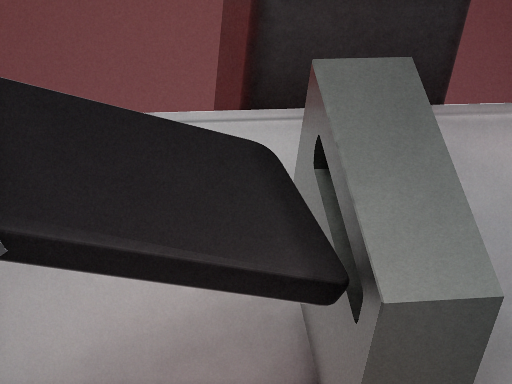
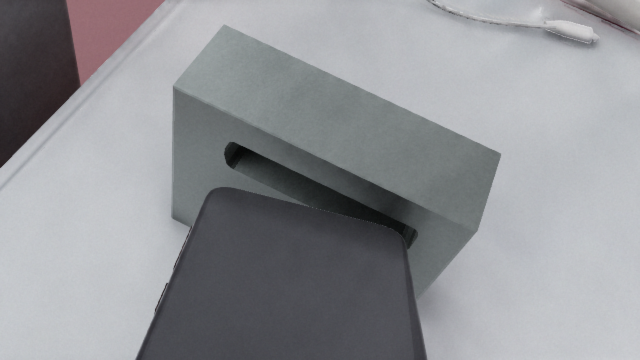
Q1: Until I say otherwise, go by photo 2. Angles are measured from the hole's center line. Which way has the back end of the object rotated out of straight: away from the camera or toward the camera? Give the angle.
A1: Toward the camera, 31°
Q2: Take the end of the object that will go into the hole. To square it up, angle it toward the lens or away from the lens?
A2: Toward the lens
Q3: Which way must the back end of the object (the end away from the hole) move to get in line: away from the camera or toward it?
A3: Away from the camera
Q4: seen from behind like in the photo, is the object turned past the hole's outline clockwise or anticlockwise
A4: anticlockwise
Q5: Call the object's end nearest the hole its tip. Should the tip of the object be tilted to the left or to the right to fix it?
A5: The tip should be tilted to the right.
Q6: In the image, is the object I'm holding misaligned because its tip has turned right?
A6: No
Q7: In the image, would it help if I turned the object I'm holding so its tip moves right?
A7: Yes
